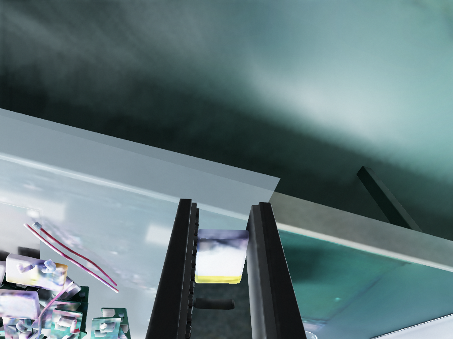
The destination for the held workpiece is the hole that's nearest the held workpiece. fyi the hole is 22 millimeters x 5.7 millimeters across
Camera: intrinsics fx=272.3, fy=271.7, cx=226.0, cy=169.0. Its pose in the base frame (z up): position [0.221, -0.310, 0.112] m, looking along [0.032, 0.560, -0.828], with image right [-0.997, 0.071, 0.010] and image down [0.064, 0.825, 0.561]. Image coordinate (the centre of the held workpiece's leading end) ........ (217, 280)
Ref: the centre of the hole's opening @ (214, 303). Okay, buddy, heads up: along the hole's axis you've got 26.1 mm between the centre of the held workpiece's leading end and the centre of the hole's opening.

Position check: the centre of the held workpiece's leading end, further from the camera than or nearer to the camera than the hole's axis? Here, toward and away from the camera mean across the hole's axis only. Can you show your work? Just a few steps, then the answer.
Leading end at (217, 280), hole at (214, 303)
Gap along the axis ≈ 26.1 mm
Pushed straight in, it lands at (213, 310)
Its miss has a component of 6.3 px nearer to the camera
Scale that way ≈ 1.87 px/mm
Offset = 6.3 / 1.87 = 3.4 mm
Answer: Nearer
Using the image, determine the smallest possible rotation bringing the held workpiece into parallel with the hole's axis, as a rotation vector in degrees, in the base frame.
[2, 0, -1]
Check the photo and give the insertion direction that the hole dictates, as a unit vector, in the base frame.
[0.17, 0.98, 0.00]
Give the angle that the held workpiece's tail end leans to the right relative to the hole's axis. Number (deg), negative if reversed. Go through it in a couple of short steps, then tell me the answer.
Leading end at (217, 280)
30 mm back along its center line: (222, 237)
If it were straight, that would be at (223, 235)
The difference has a component of 0.6 px to the left
At about 2.49 px/mm, that's 0.6 / 2.49 = 0.2 mm
Its tail end leans asin(0.2 / 30) = 0° that way
Answer: 0
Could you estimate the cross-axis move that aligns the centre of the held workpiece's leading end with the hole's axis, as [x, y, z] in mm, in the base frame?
[-0.5, 0.1, -3.4]
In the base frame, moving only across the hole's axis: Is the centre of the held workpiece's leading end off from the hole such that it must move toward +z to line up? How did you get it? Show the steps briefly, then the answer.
Move to the right ≈ 0.1 mm, along [-0.98, 0.17, 0.11]
Move further from the camera ≈ 3.4 mm, along [-0.11, 0.02, -0.99]
z: 0.1 × 0.11 + 3.4 × -0.99 = -3.4 mm
Answer: No
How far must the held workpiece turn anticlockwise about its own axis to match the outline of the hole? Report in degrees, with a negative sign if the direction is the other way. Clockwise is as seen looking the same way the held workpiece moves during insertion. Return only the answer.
-2
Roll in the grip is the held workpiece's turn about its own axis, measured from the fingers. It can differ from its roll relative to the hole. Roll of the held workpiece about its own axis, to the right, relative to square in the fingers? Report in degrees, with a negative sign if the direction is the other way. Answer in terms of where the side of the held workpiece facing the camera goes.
1
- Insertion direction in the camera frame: [-0.10, 0.82, 0.56]
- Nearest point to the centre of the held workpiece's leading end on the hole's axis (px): (218, 273)
